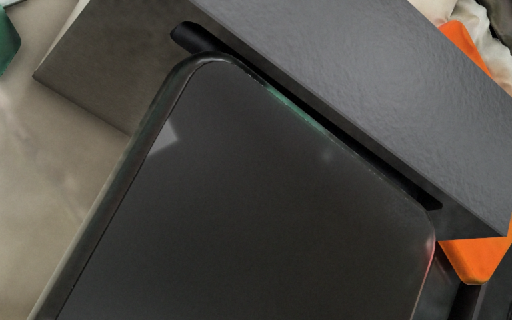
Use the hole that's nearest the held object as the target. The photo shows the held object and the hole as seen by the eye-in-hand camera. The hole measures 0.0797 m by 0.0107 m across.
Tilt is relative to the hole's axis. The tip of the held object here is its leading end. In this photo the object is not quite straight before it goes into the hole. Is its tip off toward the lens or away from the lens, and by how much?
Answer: Toward the lens, 4°
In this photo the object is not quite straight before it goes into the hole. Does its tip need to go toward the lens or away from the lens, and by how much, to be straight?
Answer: Away from the lens, 4°
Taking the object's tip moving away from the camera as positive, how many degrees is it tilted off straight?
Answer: -4°
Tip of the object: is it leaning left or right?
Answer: Right.
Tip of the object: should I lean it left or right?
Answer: Left.
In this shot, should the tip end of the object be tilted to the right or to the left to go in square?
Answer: It should be tilted to the left.
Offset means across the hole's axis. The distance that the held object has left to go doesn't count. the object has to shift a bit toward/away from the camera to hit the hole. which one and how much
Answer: away, 1.5 mm
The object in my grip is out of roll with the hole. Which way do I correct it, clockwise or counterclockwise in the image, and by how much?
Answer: Counterclockwise, by 2°.
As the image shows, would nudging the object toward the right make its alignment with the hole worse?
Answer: Yes
